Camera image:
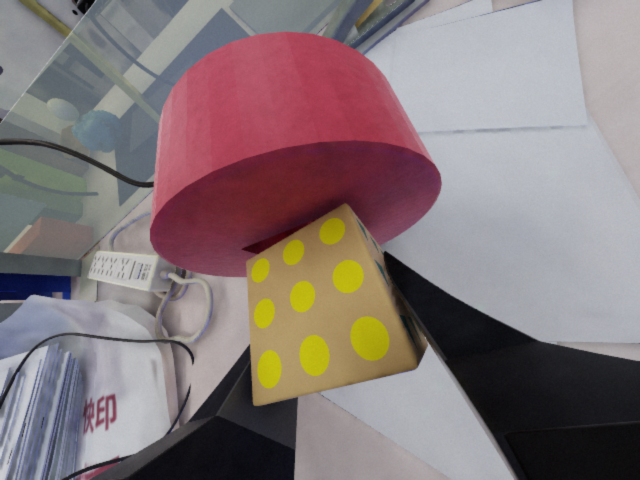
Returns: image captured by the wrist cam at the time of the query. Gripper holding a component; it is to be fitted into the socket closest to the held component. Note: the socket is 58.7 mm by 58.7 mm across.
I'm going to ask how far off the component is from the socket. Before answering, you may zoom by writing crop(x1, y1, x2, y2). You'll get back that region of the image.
crop(170, 120, 500, 450)
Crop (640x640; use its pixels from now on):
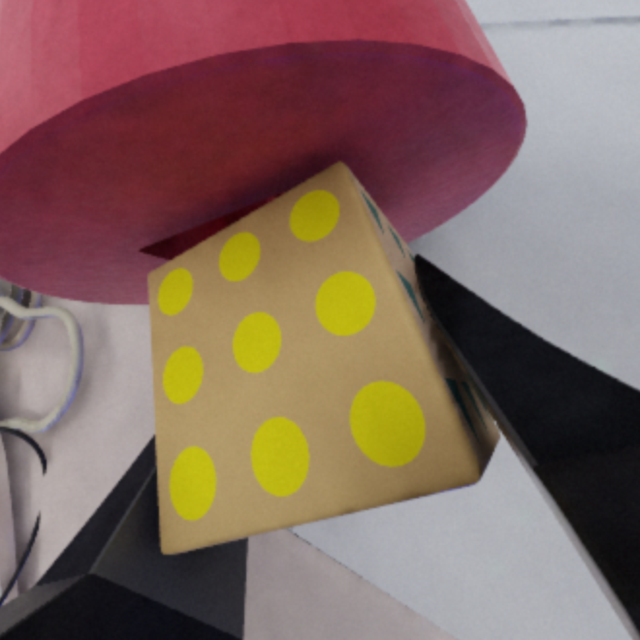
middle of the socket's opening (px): (272, 240)
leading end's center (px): (293, 257)
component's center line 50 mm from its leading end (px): (348, 448)
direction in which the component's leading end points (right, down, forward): [-0.24, -0.82, 0.52]
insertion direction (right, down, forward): [-0.23, -0.91, 0.34]
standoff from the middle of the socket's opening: 0.0100 m
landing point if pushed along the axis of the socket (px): (285, 226)

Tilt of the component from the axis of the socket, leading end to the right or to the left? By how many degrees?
left, 1.7°

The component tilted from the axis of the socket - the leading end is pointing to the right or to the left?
left

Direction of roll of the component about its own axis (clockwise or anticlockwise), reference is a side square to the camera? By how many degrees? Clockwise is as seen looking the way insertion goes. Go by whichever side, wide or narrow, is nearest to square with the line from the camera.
anticlockwise, 23.0°

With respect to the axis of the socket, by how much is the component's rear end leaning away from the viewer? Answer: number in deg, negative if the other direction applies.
-11.4

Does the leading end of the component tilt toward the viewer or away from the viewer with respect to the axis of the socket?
away

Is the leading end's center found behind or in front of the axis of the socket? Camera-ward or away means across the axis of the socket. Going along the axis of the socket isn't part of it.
in front

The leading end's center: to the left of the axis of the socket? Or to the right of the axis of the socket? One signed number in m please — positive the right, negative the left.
0.0052

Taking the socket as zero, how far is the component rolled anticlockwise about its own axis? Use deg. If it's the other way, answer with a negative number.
6.6

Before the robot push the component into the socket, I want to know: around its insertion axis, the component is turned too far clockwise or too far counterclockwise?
Too far counterclockwise
